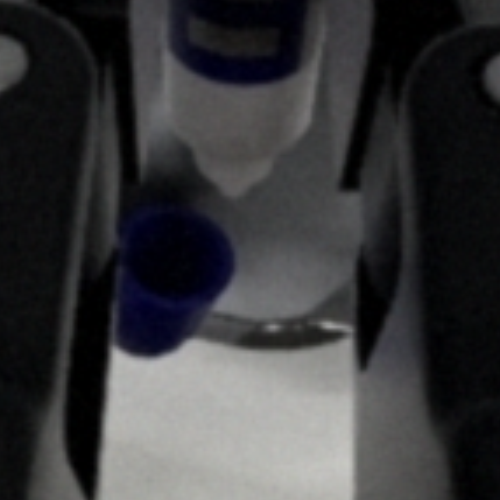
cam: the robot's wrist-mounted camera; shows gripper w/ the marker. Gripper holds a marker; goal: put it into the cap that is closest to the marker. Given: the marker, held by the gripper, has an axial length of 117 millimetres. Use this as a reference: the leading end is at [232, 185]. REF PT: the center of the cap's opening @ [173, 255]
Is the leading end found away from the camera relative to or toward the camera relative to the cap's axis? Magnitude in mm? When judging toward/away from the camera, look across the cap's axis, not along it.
away, 1.6 mm
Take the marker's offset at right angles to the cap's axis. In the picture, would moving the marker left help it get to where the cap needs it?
Yes
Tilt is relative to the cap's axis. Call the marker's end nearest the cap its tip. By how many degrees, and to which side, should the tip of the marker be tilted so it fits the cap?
11.1° to the left
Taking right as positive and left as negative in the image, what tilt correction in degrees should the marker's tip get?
-11.1°
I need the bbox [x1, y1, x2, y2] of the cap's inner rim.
[123, 213, 223, 299]
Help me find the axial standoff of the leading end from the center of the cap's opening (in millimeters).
21.4 mm
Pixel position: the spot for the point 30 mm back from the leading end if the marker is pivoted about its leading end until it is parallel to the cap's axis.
[297, 44]
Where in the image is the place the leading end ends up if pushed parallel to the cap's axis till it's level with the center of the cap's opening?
[197, 256]
